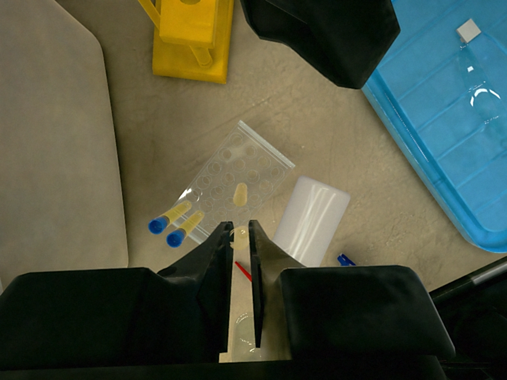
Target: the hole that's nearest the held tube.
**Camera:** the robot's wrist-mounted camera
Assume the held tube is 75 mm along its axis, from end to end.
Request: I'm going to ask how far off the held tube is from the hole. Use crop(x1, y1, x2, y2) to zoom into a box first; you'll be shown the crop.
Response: crop(190, 200, 290, 300)
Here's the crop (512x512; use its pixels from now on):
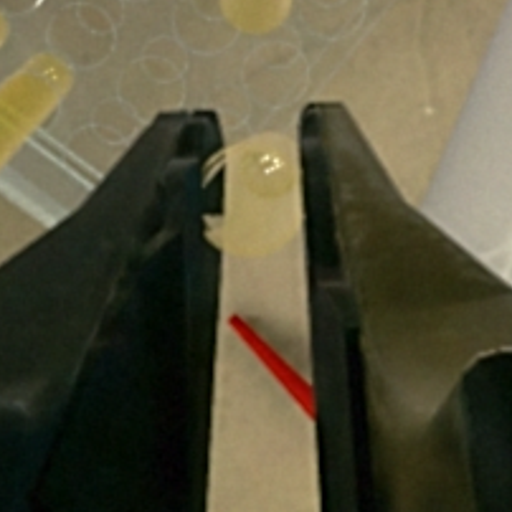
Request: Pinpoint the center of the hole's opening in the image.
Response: [275, 75]
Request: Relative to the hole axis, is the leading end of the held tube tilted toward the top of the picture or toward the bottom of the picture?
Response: down
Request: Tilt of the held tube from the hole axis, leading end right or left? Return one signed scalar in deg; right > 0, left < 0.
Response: +1
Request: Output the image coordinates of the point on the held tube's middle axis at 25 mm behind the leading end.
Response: [266, 174]
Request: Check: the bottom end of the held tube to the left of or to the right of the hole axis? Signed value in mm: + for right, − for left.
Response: 0.0
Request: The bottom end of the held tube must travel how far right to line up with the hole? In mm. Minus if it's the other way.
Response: 0.0
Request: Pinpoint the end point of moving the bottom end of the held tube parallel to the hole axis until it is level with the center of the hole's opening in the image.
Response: [275, 86]
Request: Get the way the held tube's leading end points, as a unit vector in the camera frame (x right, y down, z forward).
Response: [-0.01, 0.13, 0.99]
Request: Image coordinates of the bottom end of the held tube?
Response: [271, 166]
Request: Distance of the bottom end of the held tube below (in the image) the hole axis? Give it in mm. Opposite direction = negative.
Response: +2.5
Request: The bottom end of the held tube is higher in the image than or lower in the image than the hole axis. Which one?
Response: lower
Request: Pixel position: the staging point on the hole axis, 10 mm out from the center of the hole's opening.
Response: [274, 87]
